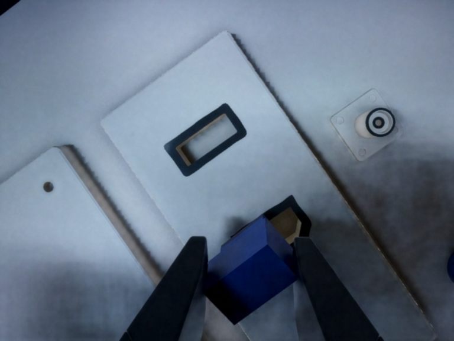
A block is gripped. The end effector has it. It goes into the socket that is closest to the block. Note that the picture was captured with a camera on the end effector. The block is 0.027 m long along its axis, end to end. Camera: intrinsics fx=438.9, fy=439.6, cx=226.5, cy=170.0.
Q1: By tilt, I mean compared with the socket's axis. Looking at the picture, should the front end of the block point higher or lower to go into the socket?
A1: lower
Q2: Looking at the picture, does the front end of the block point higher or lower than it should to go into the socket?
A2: higher
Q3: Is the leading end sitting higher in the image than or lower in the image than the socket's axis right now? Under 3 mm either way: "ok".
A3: ok
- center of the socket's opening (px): [274, 236]
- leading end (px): [249, 239]
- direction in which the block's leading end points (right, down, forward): [0.05, -0.28, 0.96]
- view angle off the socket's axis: 11°
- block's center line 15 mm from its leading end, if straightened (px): [249, 250]
